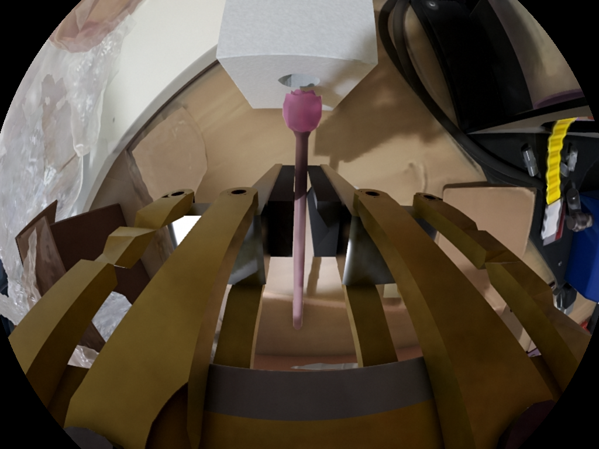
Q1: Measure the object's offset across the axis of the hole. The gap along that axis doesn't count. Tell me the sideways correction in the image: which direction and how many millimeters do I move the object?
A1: Left, 2.1 mm

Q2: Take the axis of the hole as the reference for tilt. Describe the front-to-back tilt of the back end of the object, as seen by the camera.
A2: Leaning away from the camera

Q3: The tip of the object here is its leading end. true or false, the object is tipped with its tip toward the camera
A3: true

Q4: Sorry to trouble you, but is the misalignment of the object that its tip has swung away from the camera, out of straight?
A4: No
